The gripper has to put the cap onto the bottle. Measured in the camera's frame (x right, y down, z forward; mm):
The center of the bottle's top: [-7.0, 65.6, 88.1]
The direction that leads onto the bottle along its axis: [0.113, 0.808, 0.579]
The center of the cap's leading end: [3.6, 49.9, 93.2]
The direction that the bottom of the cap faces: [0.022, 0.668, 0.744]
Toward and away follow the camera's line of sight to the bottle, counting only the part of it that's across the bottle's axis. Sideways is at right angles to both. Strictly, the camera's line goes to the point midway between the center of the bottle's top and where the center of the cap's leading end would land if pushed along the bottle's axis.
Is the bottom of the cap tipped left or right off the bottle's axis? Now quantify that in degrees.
1.0 degrees left
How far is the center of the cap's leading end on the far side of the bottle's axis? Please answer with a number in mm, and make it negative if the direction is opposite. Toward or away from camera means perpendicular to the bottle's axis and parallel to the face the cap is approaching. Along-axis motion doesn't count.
9.0
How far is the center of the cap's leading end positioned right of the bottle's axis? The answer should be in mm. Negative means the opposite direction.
15.2
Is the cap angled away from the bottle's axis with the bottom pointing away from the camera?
yes
